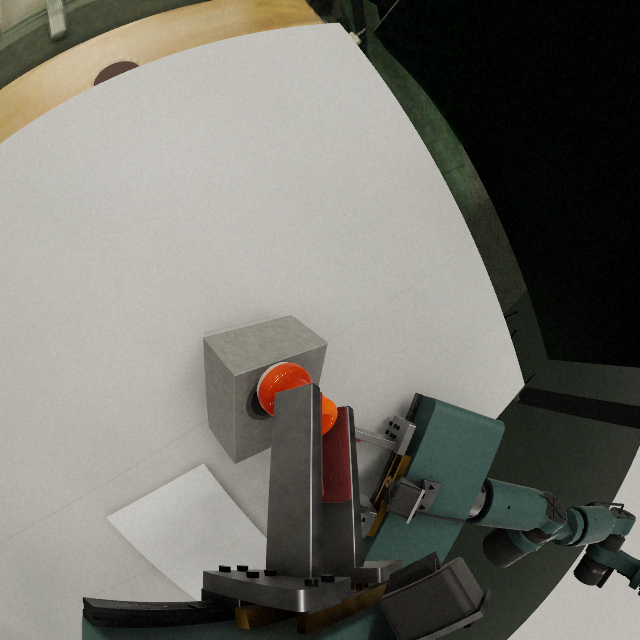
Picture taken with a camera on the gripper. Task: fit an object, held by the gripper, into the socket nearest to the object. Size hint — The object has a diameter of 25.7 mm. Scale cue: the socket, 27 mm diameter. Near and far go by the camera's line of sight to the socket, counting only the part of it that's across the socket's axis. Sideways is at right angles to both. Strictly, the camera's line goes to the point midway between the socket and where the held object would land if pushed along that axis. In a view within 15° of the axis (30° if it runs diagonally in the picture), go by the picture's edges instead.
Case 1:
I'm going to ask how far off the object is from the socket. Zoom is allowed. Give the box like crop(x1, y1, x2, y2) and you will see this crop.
crop(200, 330, 370, 500)
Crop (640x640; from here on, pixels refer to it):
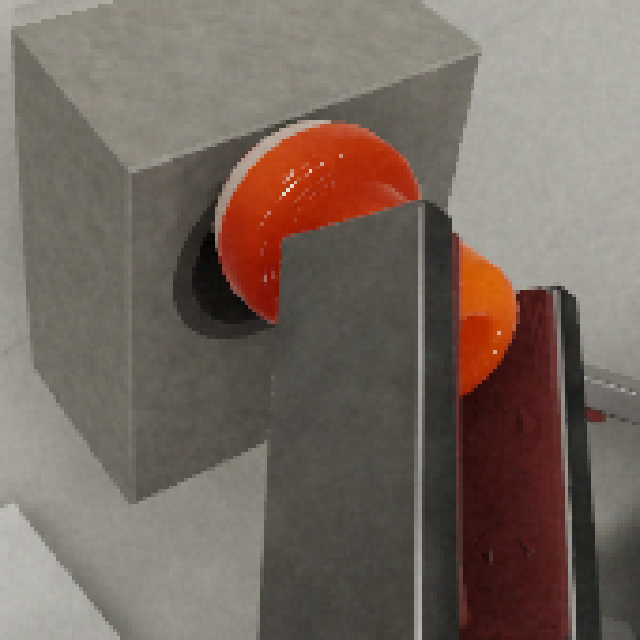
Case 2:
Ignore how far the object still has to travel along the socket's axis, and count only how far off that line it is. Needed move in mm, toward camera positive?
-11.0 mm
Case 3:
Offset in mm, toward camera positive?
11.0 mm
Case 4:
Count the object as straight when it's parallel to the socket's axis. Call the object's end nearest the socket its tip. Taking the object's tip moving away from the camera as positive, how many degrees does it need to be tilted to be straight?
-11°
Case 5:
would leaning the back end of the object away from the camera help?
yes
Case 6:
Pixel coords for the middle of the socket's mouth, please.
[278, 244]
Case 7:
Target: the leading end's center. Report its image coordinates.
[287, 198]
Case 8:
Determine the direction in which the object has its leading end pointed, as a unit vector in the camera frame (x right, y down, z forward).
[-0.62, -0.31, 0.72]
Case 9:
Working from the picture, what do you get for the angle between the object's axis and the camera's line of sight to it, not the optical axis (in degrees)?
44
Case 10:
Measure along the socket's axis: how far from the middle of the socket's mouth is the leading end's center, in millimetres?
3.6 mm
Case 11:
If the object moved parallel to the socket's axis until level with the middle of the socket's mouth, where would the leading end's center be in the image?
[271, 181]
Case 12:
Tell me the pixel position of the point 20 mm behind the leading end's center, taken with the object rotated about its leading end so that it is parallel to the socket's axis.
[387, 297]
